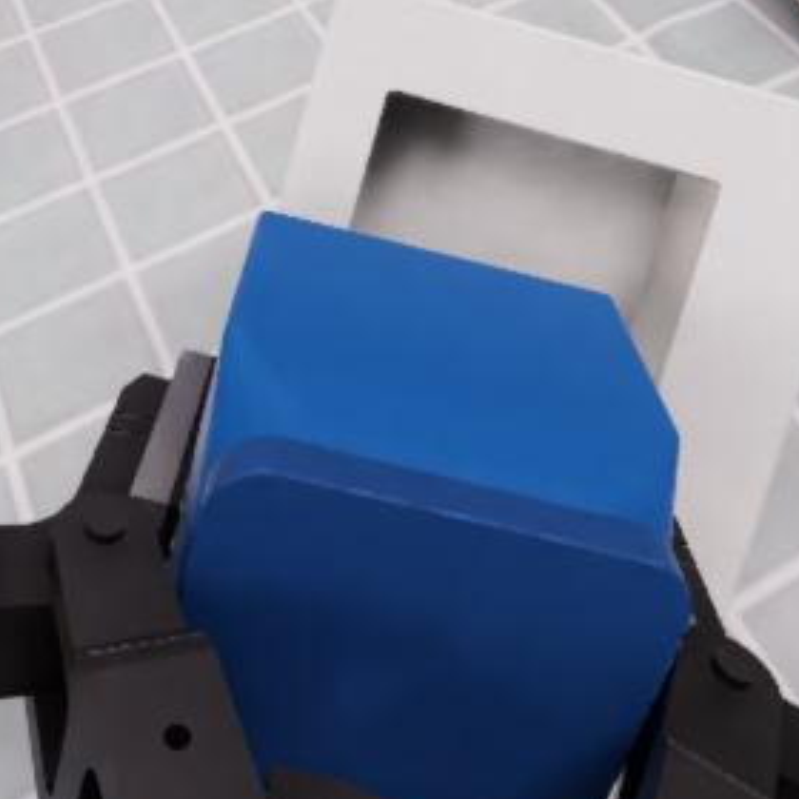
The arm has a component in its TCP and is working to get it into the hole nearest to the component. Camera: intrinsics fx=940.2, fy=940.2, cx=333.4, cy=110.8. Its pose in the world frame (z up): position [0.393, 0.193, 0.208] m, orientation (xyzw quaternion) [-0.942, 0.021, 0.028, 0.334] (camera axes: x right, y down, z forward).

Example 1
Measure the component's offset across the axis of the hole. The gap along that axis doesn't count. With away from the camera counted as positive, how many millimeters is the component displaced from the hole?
10 mm
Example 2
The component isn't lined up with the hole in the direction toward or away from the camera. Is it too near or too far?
Too far
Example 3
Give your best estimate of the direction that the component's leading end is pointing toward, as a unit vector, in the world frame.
[0.02, 0.83, -0.56]
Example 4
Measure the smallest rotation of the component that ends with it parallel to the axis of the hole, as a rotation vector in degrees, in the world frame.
[-14, 1, 1]
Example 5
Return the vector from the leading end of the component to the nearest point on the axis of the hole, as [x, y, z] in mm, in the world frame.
[22.9, 10.9, 10.1]
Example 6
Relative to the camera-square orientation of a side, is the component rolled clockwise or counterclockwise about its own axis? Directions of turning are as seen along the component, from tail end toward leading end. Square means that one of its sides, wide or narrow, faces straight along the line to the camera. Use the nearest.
Clockwise
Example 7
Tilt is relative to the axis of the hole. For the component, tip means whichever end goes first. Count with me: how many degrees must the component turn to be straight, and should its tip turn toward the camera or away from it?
13 degrees, away from the camera.
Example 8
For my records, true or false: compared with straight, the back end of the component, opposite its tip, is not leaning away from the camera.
False
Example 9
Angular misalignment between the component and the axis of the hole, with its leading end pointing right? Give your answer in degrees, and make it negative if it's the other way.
4
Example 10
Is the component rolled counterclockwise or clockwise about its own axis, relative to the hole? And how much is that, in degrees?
Counterclockwise, 1°
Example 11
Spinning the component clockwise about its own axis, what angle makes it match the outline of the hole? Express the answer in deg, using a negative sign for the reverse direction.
1
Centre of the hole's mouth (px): [506, 298]
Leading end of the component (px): [390, 403]
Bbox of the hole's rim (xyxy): [295, 87, 723, 505]
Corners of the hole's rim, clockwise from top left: [388, 87], [723, 182], [621, 505], [295, 411]
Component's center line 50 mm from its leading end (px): [396, 635]
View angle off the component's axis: 34°
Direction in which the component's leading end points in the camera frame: [0.04, -0.30, 0.95]
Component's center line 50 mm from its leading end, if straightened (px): [401, 552]
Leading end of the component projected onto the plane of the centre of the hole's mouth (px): [389, 381]
